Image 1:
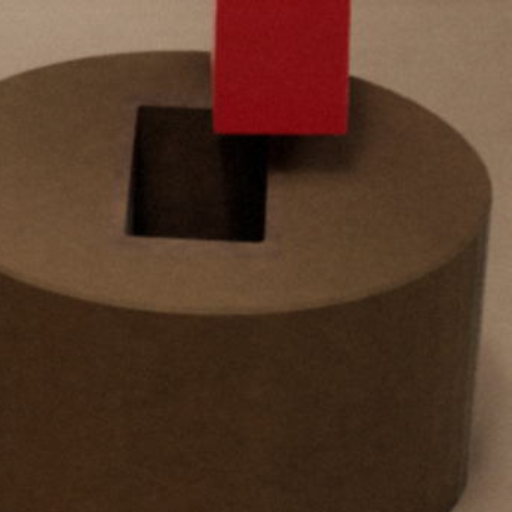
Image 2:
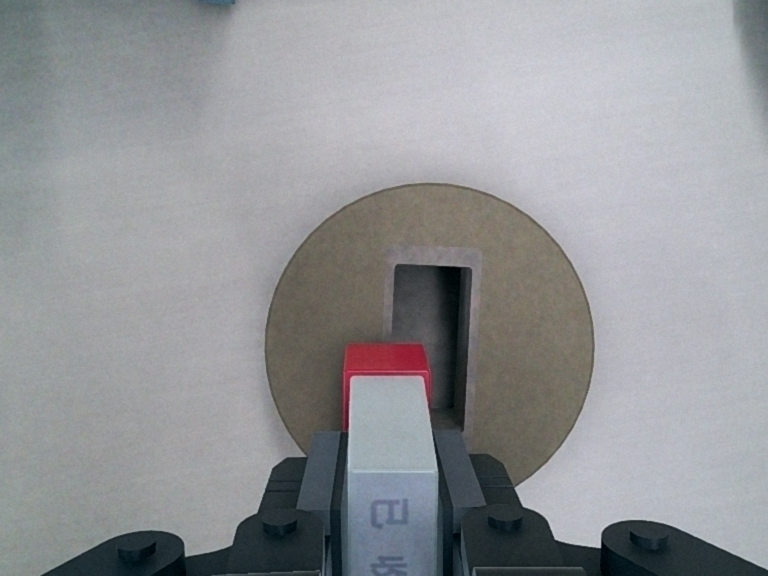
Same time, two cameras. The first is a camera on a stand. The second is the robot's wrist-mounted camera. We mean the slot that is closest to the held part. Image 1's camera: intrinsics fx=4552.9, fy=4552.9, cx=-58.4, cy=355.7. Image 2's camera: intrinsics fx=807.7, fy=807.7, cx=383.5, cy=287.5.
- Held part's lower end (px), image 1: [276, 90]
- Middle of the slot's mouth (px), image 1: [199, 172]
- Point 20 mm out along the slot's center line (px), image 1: [205, 34]
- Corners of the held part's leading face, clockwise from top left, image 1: [209, 47], [335, 48], [347, 136], [213, 135]
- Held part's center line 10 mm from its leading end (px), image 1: [278, 19]
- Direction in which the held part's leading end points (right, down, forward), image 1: [0.00, 0.93, 0.36]
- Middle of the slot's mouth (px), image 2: [429, 348]
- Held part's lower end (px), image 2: [384, 424]
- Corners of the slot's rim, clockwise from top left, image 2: [394, 263], [472, 267], [463, 433], [386, 429]
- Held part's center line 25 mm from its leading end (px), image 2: [386, 467]
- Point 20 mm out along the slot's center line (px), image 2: [434, 360]
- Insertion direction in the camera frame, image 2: [0.01, -0.04, 1.00]
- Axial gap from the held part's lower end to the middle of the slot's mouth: 4.1 mm
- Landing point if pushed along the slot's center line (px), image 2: [384, 420]
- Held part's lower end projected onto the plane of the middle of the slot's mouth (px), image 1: [274, 118]
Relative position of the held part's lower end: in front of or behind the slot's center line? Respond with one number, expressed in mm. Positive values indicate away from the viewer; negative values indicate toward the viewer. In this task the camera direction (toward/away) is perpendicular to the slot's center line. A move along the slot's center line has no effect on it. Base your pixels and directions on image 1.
+17.3
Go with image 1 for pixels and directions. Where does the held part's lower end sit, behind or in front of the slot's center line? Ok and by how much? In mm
17.3 mm behind
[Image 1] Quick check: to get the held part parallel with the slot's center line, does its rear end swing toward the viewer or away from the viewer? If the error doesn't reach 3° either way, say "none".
Toward
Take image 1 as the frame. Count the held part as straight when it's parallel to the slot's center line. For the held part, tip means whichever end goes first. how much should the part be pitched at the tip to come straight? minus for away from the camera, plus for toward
-8°
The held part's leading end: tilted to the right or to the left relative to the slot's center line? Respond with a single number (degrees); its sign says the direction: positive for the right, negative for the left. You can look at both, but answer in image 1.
+2
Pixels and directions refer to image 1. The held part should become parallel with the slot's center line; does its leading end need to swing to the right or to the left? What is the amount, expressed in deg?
2° left
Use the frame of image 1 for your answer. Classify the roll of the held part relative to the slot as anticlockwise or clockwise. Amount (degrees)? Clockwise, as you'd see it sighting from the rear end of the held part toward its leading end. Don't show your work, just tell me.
2° anticlockwise
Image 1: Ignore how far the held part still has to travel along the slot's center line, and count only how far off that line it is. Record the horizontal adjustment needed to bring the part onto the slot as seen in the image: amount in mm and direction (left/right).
9.7 mm left
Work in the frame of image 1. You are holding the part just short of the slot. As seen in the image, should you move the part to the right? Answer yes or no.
No
